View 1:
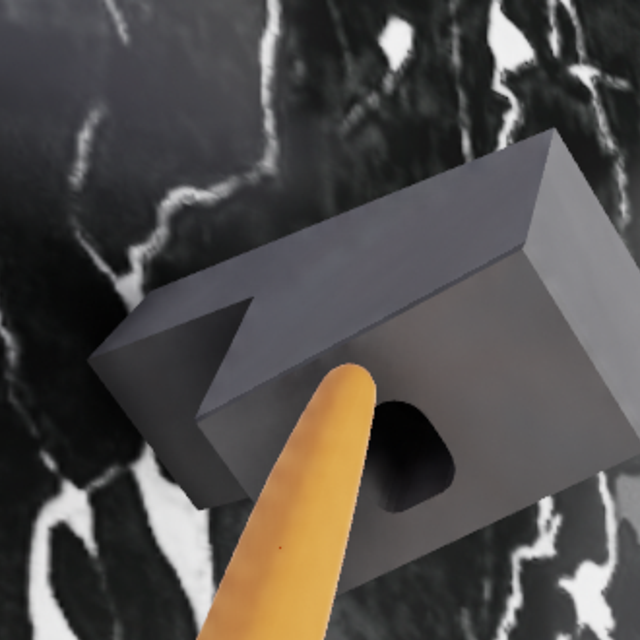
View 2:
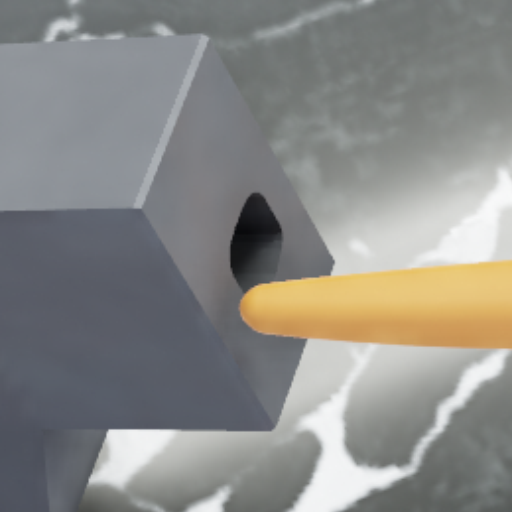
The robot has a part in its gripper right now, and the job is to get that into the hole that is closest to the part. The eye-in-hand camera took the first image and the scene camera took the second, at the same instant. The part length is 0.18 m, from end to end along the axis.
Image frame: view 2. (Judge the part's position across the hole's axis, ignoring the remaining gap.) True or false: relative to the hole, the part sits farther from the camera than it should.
False

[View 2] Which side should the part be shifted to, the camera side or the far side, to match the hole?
The far side, 7 mm.

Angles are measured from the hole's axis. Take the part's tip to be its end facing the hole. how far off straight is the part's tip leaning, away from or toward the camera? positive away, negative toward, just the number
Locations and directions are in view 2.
-9°

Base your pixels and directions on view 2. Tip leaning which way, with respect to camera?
Toward the camera.

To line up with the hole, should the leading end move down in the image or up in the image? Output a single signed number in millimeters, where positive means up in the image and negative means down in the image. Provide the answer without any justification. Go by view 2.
5
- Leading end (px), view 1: [355, 374]
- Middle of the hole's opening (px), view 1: [393, 457]
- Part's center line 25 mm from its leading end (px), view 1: [284, 581]
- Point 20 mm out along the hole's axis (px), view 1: [352, 588]
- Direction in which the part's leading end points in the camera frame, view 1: [0.22, -0.69, 0.69]
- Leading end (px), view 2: [240, 309]
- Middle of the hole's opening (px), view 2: [256, 250]
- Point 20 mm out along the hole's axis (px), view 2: [459, 246]
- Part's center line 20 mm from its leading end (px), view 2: [460, 303]
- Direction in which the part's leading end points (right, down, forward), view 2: [-0.94, 0.01, 0.35]
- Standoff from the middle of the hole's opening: 2 mm
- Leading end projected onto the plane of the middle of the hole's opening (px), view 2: [219, 309]
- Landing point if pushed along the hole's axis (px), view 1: [359, 362]
